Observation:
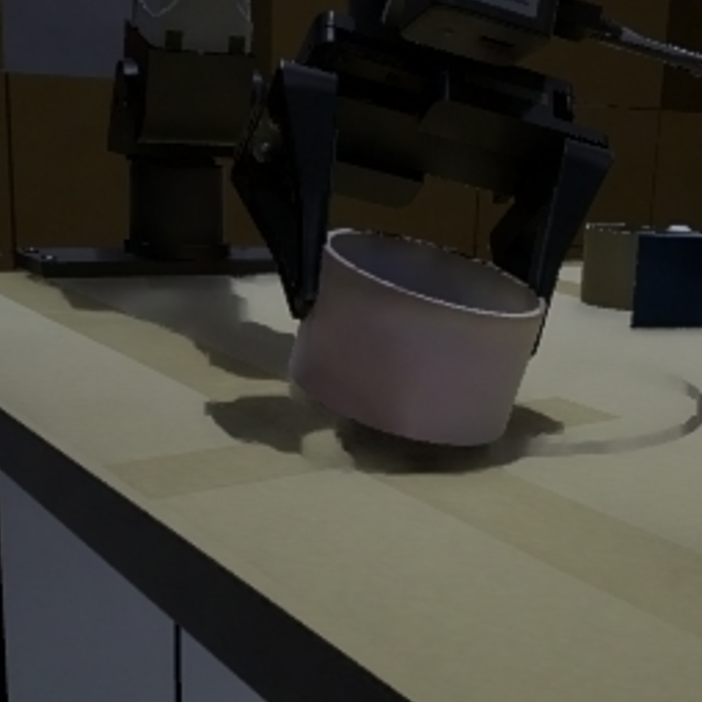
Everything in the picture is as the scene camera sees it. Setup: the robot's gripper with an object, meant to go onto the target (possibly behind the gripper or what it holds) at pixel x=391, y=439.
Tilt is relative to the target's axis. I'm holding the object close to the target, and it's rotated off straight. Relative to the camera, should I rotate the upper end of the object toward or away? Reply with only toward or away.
away

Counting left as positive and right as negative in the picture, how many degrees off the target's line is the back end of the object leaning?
-14°

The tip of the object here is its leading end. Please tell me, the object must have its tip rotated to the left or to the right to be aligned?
To the right.

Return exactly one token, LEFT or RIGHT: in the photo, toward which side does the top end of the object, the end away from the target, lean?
RIGHT

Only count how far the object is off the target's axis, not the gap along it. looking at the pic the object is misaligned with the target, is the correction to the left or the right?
to the left

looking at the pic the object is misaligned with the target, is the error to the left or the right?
to the right
